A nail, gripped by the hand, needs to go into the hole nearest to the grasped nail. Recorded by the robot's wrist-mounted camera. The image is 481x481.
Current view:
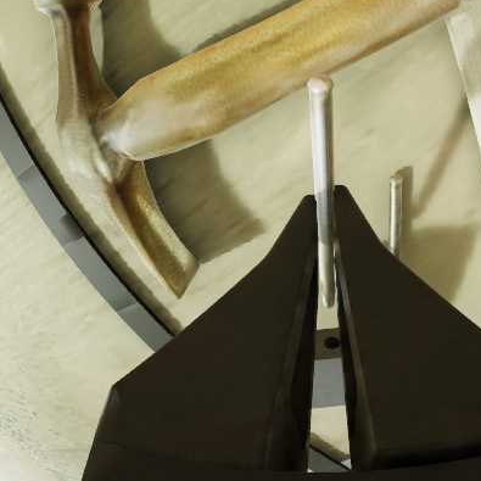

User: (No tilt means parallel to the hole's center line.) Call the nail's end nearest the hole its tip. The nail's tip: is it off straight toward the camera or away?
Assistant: Away, by 15°.

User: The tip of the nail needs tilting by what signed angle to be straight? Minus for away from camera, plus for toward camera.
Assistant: +15°

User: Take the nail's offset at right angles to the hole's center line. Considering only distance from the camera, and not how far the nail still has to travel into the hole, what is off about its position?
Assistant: It is too far from the camera

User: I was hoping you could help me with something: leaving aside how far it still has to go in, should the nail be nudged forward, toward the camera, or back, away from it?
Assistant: forward

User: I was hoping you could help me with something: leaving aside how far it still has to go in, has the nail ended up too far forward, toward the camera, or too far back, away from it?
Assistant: back
